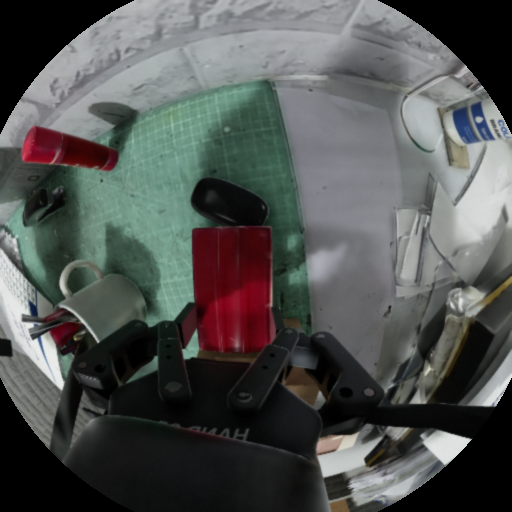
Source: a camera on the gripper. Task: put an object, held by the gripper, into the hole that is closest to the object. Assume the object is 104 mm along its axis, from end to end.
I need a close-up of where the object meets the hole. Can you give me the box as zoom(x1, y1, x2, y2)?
zoom(120, 160, 330, 370)
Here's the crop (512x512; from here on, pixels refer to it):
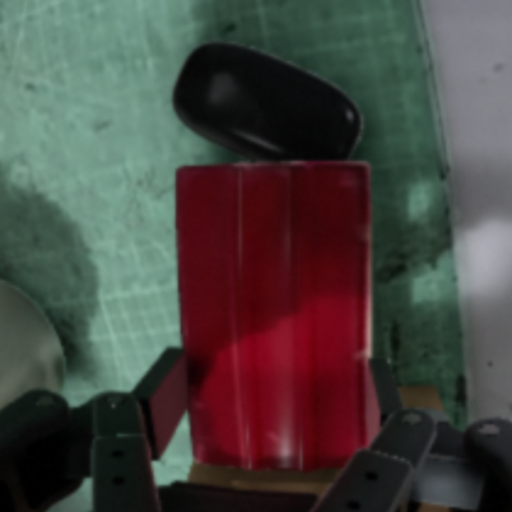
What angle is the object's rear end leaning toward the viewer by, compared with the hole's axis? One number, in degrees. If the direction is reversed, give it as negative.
-12
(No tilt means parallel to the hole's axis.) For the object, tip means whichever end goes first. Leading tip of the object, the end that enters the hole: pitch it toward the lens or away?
Away
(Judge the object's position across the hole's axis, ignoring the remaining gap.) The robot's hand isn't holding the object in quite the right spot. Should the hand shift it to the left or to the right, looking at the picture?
It should shift it to the right.
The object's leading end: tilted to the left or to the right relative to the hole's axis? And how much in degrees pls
0°
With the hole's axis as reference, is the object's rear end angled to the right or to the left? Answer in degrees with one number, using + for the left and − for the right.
0
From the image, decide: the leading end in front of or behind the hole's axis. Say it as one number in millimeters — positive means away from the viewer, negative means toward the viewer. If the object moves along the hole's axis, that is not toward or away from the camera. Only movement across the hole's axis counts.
4
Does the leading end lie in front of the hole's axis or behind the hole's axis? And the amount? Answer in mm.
behind, 4 mm
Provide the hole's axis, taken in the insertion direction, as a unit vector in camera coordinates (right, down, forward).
[-0.01, 0.97, 0.25]
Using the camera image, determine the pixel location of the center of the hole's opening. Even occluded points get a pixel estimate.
(320, 491)
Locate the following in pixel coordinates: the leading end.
(279, 469)
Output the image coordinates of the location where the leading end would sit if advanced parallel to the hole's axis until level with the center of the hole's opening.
(280, 485)
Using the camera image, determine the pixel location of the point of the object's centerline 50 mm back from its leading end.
(273, 333)
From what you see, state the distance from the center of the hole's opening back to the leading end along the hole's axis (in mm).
8 mm
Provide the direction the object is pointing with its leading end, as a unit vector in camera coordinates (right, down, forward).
[0.01, 1.00, 0.05]
